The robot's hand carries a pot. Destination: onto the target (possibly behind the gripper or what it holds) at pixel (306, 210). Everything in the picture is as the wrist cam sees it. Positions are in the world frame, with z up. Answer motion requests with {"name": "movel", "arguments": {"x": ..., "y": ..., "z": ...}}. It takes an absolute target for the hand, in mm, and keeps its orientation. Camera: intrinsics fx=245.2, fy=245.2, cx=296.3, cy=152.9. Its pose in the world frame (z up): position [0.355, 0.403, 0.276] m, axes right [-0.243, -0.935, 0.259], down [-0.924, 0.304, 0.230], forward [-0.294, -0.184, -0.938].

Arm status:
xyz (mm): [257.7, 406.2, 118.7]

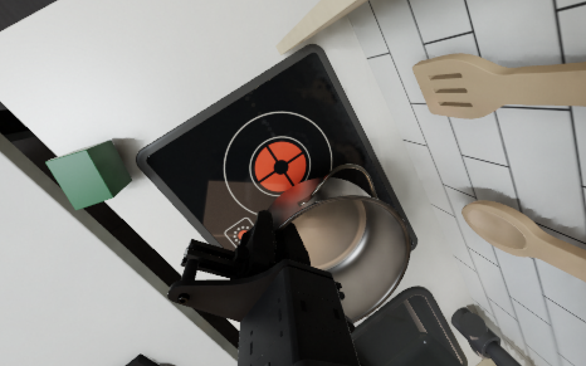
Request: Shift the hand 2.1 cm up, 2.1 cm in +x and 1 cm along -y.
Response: {"name": "movel", "arguments": {"x": 278.7, "y": 396.2, "z": 139.7}}
